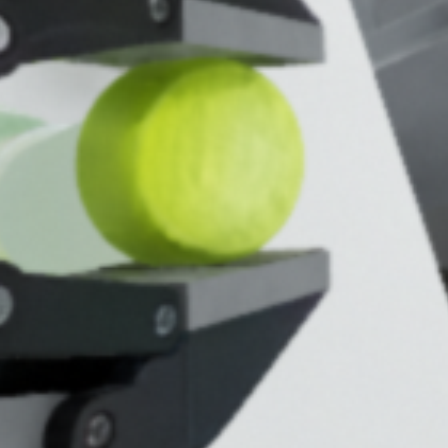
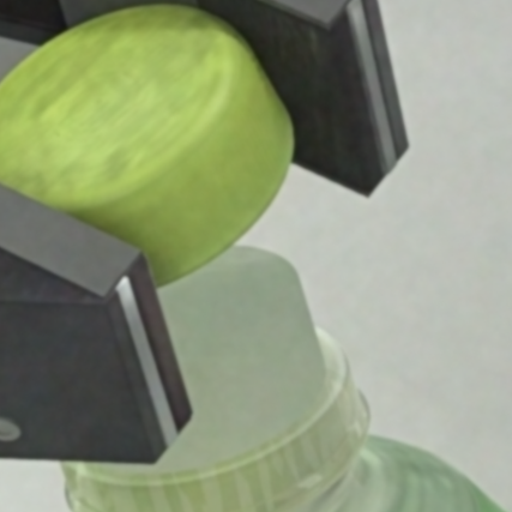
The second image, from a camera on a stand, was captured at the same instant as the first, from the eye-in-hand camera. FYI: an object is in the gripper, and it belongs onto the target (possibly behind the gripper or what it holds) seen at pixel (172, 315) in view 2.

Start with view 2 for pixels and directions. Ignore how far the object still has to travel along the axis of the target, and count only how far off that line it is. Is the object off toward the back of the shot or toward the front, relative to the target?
Toward the back
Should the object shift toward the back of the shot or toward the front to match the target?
Toward the front
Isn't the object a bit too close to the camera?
No
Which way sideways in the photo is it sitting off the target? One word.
right
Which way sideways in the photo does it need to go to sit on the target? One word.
left
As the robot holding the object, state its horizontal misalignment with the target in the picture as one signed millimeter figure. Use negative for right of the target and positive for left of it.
-1.4 mm
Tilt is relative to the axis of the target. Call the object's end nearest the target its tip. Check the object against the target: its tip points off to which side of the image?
Right
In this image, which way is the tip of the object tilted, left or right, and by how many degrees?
Right, 9 degrees
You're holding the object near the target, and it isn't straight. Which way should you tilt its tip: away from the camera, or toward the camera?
toward
